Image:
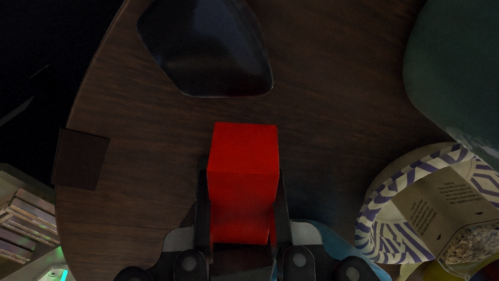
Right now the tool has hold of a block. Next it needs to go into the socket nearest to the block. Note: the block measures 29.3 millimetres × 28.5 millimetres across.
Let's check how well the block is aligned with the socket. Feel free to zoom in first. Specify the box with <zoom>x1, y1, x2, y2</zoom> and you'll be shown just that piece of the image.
<zoom>170, 80, 360, 270</zoom>
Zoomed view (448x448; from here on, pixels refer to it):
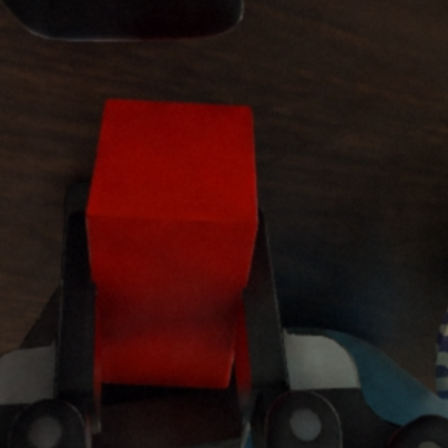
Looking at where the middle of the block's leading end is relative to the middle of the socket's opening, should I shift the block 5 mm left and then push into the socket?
Not yet. Swing the block's back end 6° to the far side, pivoting on its leading end. Turn it 12° counterclockwise, as seen from its back end. Then make that move, and guide it straight in.
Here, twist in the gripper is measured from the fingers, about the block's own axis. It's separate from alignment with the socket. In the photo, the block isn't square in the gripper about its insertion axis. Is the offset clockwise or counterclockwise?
Clockwise
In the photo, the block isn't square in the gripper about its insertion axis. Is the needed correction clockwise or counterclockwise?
Counterclockwise
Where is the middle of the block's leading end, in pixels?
(167, 328)
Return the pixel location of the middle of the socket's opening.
(148, 341)
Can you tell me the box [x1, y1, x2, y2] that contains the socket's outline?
[81, 285, 221, 407]
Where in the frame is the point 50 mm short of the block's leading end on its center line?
(173, 189)
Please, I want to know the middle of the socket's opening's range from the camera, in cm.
17.6 cm
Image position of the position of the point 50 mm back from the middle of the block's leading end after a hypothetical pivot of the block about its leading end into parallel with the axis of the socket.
(176, 169)
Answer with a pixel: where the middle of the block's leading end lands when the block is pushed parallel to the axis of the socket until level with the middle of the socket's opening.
(166, 341)
